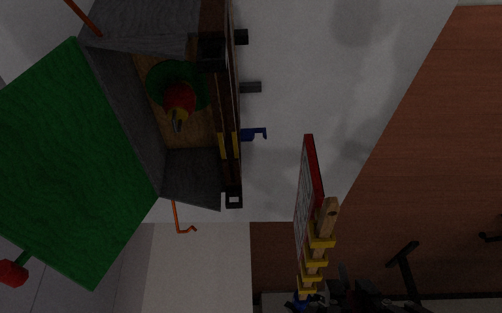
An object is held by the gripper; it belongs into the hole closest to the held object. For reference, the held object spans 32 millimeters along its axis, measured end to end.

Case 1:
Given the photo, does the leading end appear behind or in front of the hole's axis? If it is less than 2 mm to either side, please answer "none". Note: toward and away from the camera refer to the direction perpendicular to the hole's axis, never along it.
In front

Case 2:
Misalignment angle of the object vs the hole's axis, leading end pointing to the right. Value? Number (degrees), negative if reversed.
1

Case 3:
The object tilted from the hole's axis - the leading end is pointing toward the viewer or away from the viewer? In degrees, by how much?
Away, 5 degrees

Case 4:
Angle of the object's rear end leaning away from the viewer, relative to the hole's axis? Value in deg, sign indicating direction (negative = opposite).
-5

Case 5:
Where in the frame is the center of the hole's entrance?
(332, 213)

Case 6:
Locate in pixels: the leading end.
(340, 261)

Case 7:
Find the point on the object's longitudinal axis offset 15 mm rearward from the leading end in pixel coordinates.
(345, 286)

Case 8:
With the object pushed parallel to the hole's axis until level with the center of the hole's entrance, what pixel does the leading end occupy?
(330, 211)

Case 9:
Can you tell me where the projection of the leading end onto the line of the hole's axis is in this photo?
(342, 263)

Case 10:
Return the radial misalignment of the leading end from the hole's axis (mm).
3 mm
